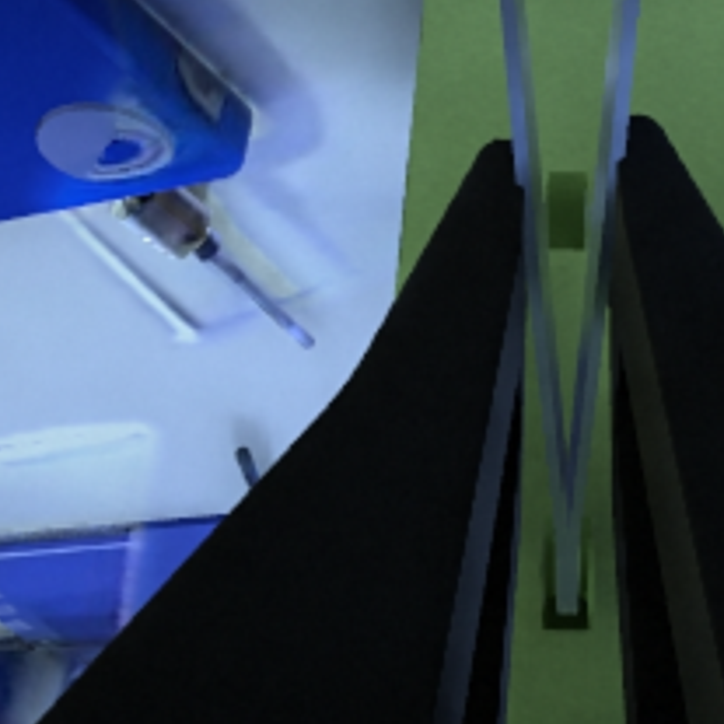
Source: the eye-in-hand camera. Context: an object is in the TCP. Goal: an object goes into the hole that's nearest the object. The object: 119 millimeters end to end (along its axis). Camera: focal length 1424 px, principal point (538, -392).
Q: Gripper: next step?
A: Tilt the object's tail end 5 degrees towards the camera, pivoting on its leading end. Move the object 1.6 mm away from the camera. Then guide it straight in.

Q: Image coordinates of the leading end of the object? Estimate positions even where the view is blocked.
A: (567, 586)

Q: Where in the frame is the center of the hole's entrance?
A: (567, 571)

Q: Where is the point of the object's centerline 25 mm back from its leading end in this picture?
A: (567, 451)

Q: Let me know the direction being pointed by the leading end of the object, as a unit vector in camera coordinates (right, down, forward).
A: [0.01, 0.84, 0.54]

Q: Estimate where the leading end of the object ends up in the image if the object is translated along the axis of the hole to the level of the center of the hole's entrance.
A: (567, 589)

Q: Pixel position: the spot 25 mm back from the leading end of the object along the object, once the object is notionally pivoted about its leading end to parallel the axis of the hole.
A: (569, 477)

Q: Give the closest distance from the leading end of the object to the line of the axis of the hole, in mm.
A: 1.6
